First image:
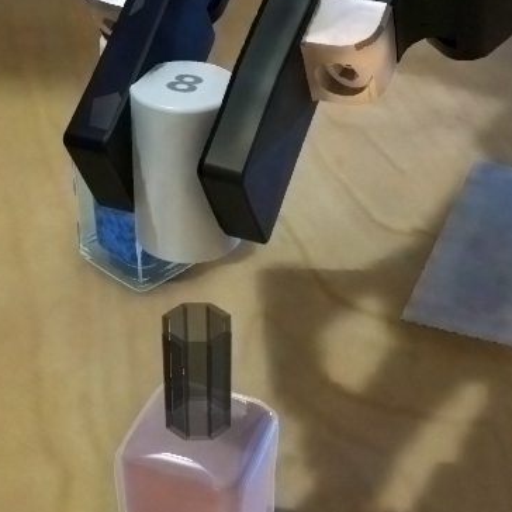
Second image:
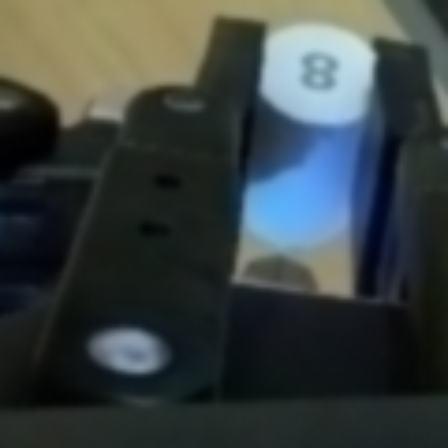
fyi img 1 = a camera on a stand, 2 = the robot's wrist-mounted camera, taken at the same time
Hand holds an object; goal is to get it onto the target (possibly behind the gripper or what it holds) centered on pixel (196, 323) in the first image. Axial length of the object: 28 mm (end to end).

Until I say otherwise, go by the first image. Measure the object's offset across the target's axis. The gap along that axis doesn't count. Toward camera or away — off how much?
3 mm toward the camera.
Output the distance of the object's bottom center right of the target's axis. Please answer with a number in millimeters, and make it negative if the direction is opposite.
-1
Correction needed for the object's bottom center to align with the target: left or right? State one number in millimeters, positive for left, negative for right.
-1
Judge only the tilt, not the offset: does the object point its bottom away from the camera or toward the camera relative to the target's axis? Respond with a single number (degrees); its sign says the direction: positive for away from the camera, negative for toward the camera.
-1
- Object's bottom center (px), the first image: [188, 234]
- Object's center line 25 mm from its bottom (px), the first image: [185, 98]
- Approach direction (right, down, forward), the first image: [-0.06, 0.76, 0.65]
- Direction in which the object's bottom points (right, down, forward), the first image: [-0.05, 0.77, 0.63]
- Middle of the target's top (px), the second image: [277, 291]
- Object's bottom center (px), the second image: [293, 194]
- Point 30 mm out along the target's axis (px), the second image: [298, 176]
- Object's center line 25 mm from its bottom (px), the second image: [316, 84]
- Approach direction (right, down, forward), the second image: [-0.08, 0.62, 0.78]
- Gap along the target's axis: 21 mm
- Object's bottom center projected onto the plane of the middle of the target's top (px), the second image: [279, 274]
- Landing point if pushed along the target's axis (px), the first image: [190, 333]
